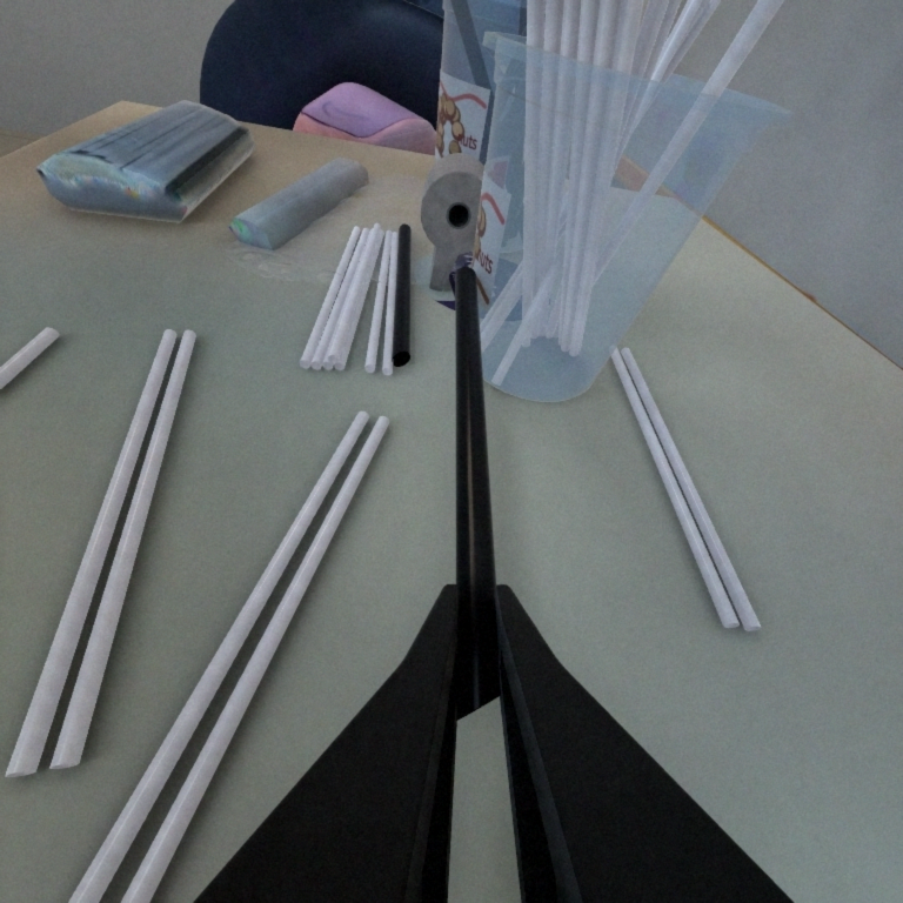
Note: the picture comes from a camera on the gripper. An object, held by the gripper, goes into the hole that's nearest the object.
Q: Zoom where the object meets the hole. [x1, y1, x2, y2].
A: [370, 180, 540, 350]
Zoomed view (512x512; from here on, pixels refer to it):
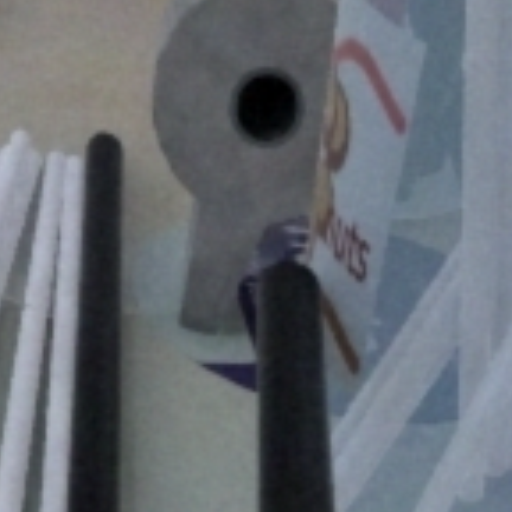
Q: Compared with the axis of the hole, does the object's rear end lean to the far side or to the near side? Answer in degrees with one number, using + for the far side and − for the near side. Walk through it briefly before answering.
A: If it were straight, the object would be seen about 25° from end-on
It's seen about 27° from end-on
Its rear end leans 27 - 25 = 2° to the far side, so its leading end points to the near side
Answer: 2
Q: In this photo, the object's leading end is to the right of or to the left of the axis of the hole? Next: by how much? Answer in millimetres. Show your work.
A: Leading end at (289, 292), hole at (266, 108)
Gap along the axis ≈ 93.3 mm
Pushed straight in, it lands at (281, 106)
Its miss has a component of 14.7 px right
Scale that way ≈ 4.36 px/mm
Offset = 14.7 / 4.36 = 3.4 mm
Answer: 3.4 mm right
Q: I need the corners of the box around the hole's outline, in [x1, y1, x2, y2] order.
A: [236, 74, 297, 140]
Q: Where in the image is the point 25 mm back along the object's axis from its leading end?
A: (291, 366)
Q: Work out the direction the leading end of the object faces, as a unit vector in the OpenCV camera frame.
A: [0.01, -0.77, 0.64]
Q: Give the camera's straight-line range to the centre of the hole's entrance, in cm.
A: 32.8 cm
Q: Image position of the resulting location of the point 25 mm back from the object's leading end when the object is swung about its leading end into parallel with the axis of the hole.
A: (291, 360)
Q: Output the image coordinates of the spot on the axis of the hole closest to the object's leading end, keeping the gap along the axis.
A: (270, 294)
